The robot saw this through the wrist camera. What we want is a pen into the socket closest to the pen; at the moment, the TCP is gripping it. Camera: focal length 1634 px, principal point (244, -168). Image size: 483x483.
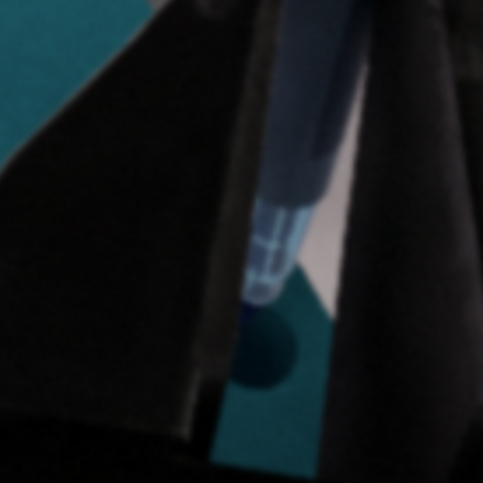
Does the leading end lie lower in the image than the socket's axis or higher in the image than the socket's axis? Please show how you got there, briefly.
Leading end at (248, 316), socket at (254, 345)
Gap along the axis ≈ 7.3 mm
Pushed straight in, it lands at (235, 337)
Its miss has a component of 6.4 px toward the top of the picture
Scale that way ≈ 7.48 px/mm
Offset = 6.4 / 7.48 = 0.9 mm
Answer: Higher

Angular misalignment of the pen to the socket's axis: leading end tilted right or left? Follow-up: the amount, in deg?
4 degrees right

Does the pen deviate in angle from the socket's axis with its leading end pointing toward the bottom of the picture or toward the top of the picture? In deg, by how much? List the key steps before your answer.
Leading end at (248, 316)
50 mm back along its center line: (320, 31)
If it were straight, that would be at (364, 135)
The difference has a component of 109.2 px toward the top of the picture
At about 8.24 px/mm, that's 109.2 / 8.24 = 13.3 mm
Its tail end leans asin(13.3 / 50) = 15° that way, so its leading end points toward the bottom of the picture
Answer: 15 degrees down

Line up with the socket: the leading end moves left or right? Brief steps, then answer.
Leading end at (248, 316), socket at (254, 345)
Gap along the axis ≈ 7.3 mm
Pushed straight in, it lands at (235, 337)
Its miss has a component of 19.6 px left
Scale that way ≈ 7.45 px/mm
Offset = 19.6 / 7.45 = 2.6 mm
Answer: Right
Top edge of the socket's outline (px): (254, 302)
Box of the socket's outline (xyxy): [211, 302, 297, 389]
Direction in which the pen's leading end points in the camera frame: [-0.16, 0.80, 0.58]
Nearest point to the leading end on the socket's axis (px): (268, 324)
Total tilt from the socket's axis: 16 degrees
